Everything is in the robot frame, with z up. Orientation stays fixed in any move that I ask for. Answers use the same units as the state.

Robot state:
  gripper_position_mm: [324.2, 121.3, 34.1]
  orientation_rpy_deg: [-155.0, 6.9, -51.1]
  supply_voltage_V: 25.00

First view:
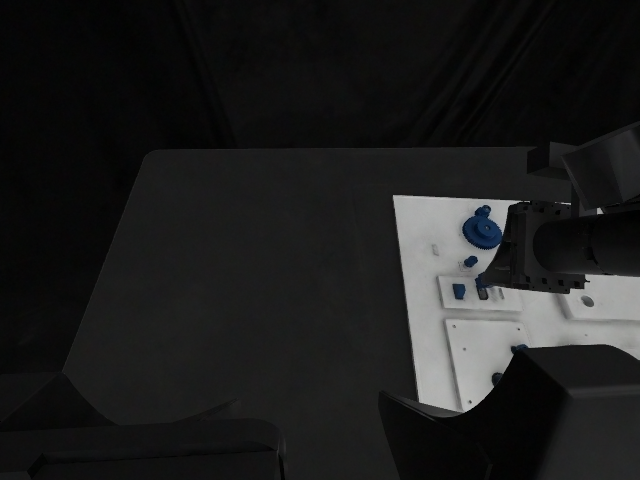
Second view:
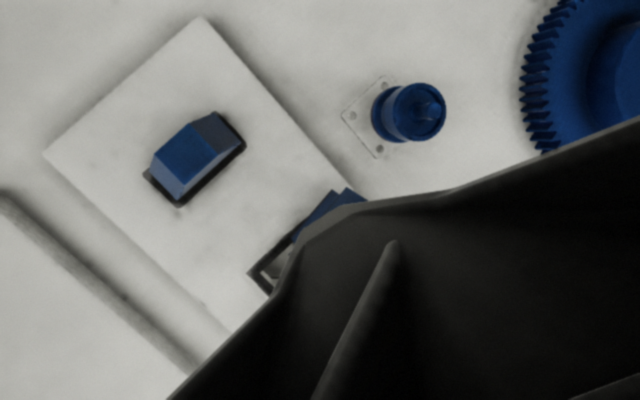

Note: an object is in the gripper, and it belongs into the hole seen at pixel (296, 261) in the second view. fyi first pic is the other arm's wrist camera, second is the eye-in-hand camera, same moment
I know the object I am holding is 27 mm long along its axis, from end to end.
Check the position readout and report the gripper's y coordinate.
121.3
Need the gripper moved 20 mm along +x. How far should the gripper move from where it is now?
[20.0, 0.0, 0.0]
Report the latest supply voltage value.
25.00 V
